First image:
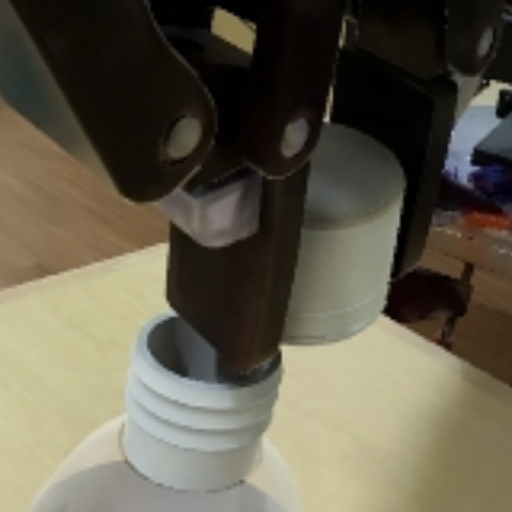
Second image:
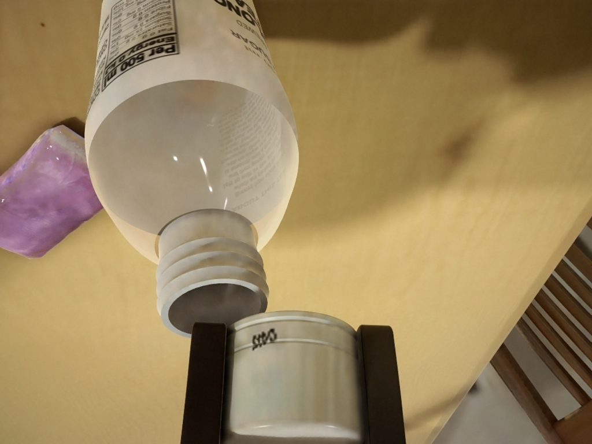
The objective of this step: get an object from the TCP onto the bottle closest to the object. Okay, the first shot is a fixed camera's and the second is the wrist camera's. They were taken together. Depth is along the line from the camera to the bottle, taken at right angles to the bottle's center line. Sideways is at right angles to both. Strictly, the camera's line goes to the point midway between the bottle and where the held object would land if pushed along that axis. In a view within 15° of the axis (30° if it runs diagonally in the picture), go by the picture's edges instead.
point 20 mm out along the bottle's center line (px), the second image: (225, 391)
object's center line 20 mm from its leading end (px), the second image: (290, 430)
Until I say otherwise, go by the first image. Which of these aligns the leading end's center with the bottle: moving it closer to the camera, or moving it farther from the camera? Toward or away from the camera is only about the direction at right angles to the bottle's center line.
closer
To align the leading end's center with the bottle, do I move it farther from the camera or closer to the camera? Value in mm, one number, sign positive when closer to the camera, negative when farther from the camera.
10.4
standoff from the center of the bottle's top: 9.0 mm
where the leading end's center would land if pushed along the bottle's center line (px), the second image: (282, 309)
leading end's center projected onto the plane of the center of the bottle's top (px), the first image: (288, 327)
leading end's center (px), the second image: (289, 341)
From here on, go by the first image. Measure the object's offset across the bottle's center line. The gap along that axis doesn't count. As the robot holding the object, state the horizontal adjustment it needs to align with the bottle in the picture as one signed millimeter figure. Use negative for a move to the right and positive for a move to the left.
+13.0 mm
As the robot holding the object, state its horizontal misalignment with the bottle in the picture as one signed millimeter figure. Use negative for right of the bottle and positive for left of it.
-13.0 mm
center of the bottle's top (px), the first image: (209, 346)
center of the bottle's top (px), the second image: (215, 311)
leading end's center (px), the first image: (297, 282)
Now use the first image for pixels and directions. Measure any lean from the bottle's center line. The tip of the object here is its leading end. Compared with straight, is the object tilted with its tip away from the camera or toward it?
It's tilted with its tip away from the camera.
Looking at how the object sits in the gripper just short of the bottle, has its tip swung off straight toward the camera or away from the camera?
Its tip has swung 12.0° away from the camera.
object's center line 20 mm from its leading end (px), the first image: (309, 182)
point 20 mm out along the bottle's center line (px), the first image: (226, 237)
